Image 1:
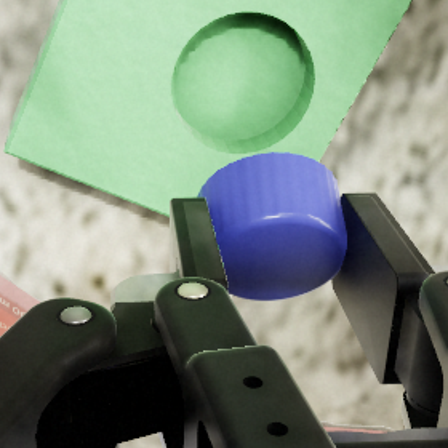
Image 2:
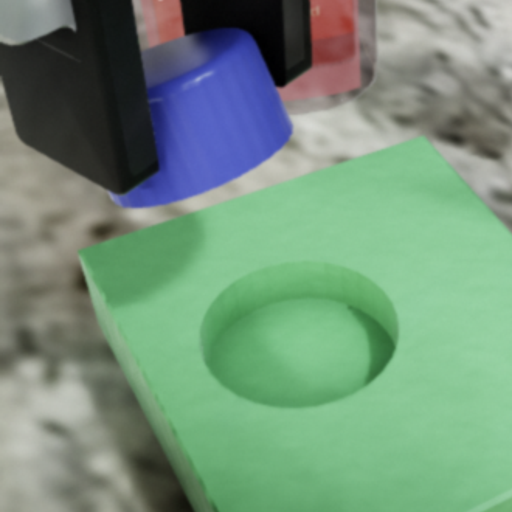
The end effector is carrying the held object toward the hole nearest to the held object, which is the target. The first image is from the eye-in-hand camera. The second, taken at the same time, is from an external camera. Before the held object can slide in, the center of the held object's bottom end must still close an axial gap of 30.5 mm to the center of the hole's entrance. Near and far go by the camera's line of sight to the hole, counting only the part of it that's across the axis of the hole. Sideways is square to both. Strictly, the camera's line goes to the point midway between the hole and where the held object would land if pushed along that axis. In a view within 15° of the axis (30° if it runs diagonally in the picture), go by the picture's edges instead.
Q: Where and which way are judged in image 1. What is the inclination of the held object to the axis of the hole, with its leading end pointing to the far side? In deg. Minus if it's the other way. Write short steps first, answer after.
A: Leading end at (266, 201)
10 mm back along its center line: (272, 238)
If it were straight, that would be at (276, 221)
The difference has a component of 15.1 px to the far side
At about 4.21 px/mm, that's 15.1 / 4.21 = 3.6 mm
Its rear end leans asin(3.6 / 10) = 21° that way, so its leading end points to the near side
=> -21

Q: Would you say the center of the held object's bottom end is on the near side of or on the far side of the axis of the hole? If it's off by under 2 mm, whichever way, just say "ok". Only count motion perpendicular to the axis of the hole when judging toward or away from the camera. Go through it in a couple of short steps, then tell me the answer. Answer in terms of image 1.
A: Image 1: leading end at (266, 201), hole at (243, 85)
Image 2: leading end at (203, 159), hole at (300, 330)
Let g be the gap along the axis, d the offset away from image 1's camera, and s the offset to the right in image 1
s ≈ -7.7 mm
In image 1 it looks 23.8 mm out along the axis: 0.33 g + 0.94 d + 0.05 s = 23.8
In image 2 it looks 28.9 mm out along the axis: 0.67 g + 0.19 d - 0.72 s = 28.9
Solving: g = 30.6 mm, d = 15.0 mm
=> Far side

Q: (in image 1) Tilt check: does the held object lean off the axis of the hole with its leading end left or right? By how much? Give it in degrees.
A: Right, 14 degrees
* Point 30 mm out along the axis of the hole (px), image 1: (268, 126)
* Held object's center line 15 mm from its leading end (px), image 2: (163, 74)
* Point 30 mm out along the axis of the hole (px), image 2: (287, 202)
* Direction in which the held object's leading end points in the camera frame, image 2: [0.29, 0.83, 0.48]
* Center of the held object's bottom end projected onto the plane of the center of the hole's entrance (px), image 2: (224, 291)
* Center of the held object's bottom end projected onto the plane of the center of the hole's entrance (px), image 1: (242, 152)

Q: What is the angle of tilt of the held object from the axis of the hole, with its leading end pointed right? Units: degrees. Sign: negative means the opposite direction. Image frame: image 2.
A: 16

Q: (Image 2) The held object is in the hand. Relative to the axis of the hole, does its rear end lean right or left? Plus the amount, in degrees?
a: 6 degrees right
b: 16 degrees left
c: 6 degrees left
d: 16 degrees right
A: b

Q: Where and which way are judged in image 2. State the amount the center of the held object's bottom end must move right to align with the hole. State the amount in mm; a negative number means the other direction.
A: 12.2

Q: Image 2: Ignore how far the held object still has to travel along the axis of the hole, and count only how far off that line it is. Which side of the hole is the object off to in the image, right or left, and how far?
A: Left, 12.2 mm
